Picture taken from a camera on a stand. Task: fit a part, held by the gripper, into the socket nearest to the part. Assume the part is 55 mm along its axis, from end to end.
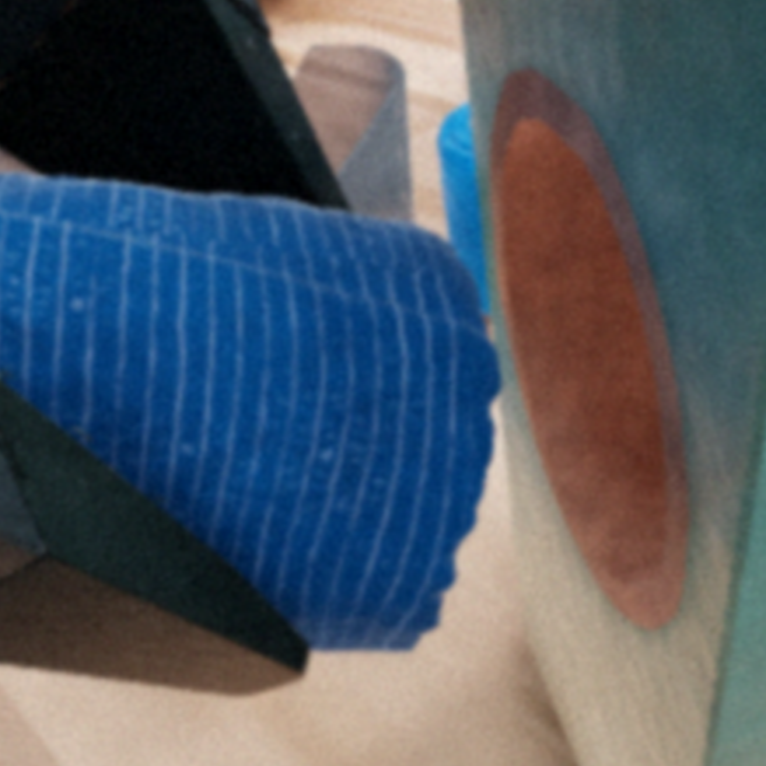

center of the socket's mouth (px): (571, 364)
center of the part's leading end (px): (431, 449)
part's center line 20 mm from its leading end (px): (263, 432)
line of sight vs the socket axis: 76°
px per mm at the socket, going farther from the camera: 2.2
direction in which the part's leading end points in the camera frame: [0.98, 0.06, 0.21]
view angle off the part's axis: 74°
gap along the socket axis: 18 mm
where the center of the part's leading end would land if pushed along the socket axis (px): (583, 406)
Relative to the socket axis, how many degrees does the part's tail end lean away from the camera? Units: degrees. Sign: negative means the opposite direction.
-11
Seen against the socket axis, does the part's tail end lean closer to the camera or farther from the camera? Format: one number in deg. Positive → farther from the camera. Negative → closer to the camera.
-11
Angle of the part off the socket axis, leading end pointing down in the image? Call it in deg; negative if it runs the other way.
+21
